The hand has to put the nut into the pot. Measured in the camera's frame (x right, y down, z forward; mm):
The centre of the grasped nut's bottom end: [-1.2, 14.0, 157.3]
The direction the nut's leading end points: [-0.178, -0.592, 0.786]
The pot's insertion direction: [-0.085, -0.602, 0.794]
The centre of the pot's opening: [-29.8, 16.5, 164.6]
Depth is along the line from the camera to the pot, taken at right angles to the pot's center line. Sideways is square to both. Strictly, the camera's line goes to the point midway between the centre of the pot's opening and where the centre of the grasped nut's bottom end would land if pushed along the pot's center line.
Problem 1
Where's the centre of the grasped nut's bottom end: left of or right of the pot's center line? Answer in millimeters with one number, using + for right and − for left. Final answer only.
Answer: +27.8

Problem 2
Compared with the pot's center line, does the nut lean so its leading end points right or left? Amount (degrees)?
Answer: Left, 5°

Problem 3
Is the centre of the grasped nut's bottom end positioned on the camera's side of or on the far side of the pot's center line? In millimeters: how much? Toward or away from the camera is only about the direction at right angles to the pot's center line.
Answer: Camera's side, 7.8 mm

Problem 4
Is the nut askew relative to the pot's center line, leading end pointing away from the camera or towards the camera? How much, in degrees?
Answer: 0°
